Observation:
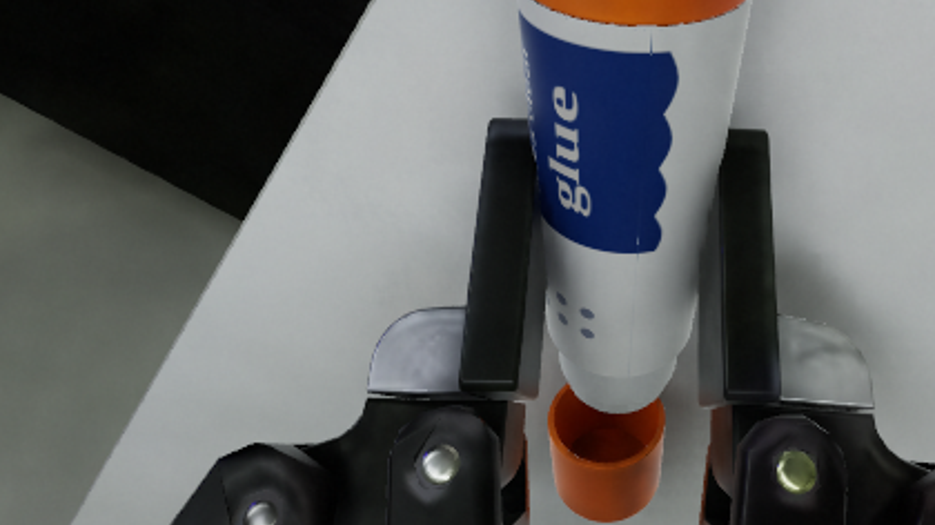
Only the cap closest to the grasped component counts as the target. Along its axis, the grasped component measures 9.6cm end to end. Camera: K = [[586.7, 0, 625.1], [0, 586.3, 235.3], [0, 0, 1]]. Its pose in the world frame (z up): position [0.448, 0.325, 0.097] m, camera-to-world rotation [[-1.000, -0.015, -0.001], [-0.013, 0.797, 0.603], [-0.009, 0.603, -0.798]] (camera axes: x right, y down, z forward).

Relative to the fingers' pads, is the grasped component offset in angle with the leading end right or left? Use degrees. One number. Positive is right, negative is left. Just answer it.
0.1
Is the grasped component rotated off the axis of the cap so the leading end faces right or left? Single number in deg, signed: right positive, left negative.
-1.1
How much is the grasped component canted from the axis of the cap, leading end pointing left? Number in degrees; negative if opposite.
1.1
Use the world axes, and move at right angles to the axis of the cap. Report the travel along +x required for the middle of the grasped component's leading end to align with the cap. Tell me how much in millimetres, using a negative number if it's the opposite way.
2.5
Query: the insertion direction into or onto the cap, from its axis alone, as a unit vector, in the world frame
[0.00, 1.00, 0.00]
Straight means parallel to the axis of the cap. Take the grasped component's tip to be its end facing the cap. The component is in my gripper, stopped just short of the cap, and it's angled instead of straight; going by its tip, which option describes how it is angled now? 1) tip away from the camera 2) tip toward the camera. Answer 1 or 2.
1
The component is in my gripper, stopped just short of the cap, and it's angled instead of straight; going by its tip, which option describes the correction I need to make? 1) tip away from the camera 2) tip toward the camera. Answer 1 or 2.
2
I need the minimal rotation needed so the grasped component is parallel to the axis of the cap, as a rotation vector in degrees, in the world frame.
[7, 0, 1]
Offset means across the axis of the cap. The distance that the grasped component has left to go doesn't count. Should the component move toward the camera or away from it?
away
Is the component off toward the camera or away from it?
toward
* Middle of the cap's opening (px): (606, 415)
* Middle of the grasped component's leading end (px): (617, 367)
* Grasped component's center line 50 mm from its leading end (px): (626, 177)
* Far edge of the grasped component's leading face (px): (617, 326)
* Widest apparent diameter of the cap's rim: 106 px
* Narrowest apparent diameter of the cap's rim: 89 px
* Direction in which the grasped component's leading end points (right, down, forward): [-0.04, 0.72, 0.69]
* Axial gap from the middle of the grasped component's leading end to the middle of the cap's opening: 20.1 mm
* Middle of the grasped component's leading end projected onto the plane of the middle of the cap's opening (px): (617, 425)
